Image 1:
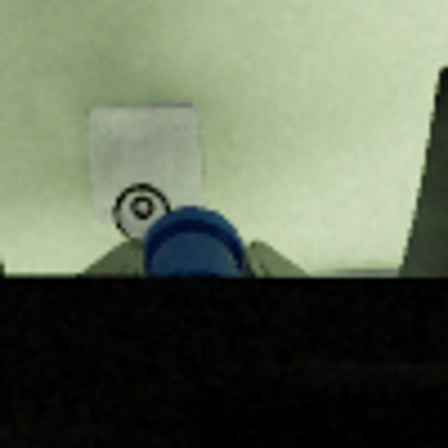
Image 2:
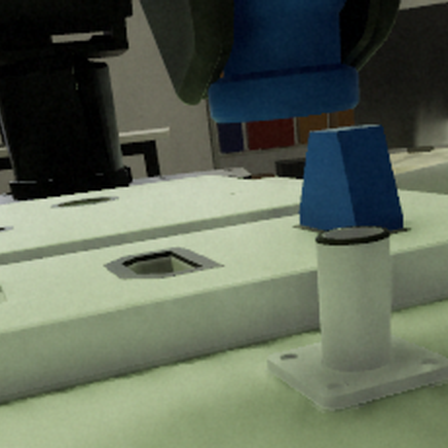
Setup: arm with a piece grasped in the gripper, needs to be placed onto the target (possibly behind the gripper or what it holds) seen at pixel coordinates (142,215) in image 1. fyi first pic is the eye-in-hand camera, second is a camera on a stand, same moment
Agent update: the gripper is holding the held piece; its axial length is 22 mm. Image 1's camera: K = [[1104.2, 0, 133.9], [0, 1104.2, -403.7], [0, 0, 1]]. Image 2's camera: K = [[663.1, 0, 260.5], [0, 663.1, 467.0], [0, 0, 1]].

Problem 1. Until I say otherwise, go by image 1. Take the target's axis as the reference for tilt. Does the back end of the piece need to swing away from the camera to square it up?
Yes

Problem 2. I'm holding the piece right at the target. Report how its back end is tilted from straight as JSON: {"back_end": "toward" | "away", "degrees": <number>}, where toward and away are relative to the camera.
{"back_end": "toward", "degrees": 2}

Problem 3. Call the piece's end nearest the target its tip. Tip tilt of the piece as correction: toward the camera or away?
As correction, the tip should be tilted 2° toward the camera.

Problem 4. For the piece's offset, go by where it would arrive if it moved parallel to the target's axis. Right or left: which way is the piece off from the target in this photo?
It's off to the right.

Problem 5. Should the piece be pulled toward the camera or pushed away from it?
pushed
